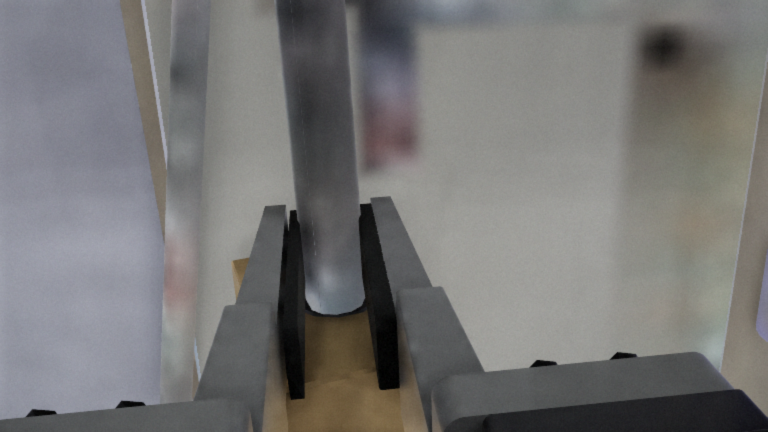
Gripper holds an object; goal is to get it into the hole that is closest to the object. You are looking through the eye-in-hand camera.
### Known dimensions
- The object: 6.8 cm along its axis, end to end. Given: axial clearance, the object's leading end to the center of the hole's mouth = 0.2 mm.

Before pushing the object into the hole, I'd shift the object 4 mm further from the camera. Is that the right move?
Yes. It's already straight, so go ahead.
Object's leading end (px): (336, 303)
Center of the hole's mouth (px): (337, 295)
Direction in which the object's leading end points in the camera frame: [0.06, 0.94, 0.34]
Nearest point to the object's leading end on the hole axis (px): (337, 295)
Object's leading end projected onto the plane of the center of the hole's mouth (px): (336, 304)
